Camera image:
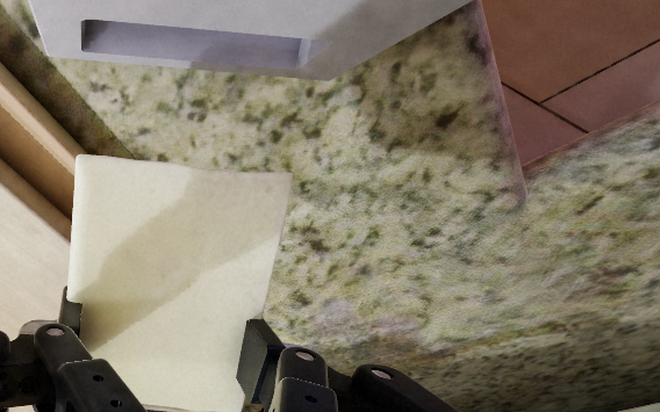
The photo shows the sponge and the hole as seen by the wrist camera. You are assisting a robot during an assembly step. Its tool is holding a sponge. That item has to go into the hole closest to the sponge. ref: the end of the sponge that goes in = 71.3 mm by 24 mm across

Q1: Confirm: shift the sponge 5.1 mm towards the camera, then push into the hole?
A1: Yes. It's already straight, so go ahead.
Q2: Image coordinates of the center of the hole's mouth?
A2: [196, 46]
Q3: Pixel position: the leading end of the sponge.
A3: [179, 165]
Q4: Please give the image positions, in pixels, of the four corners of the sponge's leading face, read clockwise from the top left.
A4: [76, 152], [296, 172], [267, 176], [79, 160]
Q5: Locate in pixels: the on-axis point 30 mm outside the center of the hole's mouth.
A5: [181, 149]
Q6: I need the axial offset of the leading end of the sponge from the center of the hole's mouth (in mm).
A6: 34.4
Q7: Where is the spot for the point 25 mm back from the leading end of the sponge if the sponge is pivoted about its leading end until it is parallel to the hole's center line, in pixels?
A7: [168, 239]
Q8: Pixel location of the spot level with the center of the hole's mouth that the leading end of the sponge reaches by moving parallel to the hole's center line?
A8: [195, 52]
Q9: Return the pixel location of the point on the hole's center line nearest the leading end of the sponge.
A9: [179, 163]
